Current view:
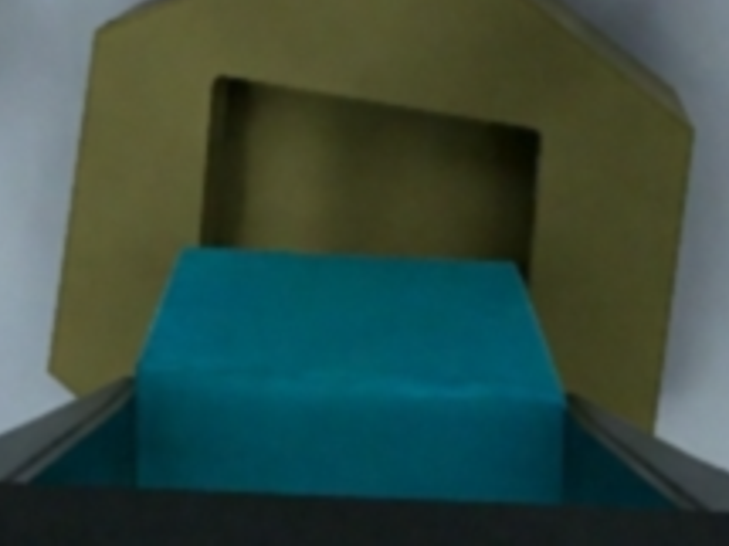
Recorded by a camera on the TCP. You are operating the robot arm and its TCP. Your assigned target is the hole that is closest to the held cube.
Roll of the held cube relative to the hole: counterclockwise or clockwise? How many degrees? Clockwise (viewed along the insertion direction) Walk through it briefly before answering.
Across its leading end, its midline runs from [169, 399] to [523, 416]
Matched to the hole, that would run from [170, 385] to [522, 429]
So it's rolled about 4° counterclockwise
=> 4 degrees counterclockwise

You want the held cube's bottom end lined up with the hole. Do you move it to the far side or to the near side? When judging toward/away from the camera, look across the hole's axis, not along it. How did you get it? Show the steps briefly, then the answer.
Leading end at [347, 407], hole at [362, 255]
Gap along the axis ≈ 20.1 mm
Pushed straight in, it lands at [364, 342]
Its miss has a component of 82.0 px to the far side
Scale that way ≈ 6.95 px/mm
Offset = 82.0 / 6.95 = 11.8 mm
=> Near side

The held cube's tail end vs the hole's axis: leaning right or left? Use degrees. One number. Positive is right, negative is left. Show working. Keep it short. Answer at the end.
Leading end at [347, 407]
20 mm back along its center line: [351, 486]
If it were straight, that would be at [325, 490]
The difference has a component of 24.4 px right
At about 8.87 px/mm, that's 24.4 / 8.87 = 2.8 mm
Its tail end leans asin(2.8 / 20) = 8° that way, so its leading end points left
=> 8

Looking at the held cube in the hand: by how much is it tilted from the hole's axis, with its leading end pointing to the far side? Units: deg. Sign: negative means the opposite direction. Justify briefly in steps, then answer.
Leading end at [347, 407]
20 mm back along its center line: [351, 486]
If it were straight, that would be at [325, 490]
The difference has a component of 10.8 px to the near side
At about 8.76 px/mm, that's 10.8 / 8.76 = 1.2 mm
Its tail end leans asin(1.2 / 20) = 3° that way, so its leading end points to the far side
=> 3

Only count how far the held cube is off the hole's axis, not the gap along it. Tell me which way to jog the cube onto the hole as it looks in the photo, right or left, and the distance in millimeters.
Left, 3.7 millimeters

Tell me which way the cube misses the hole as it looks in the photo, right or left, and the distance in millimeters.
Right, 3.7 millimeters
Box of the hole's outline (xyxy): [174, 74, 556, 441]
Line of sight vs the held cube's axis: 24 degrees
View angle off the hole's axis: 21 degrees
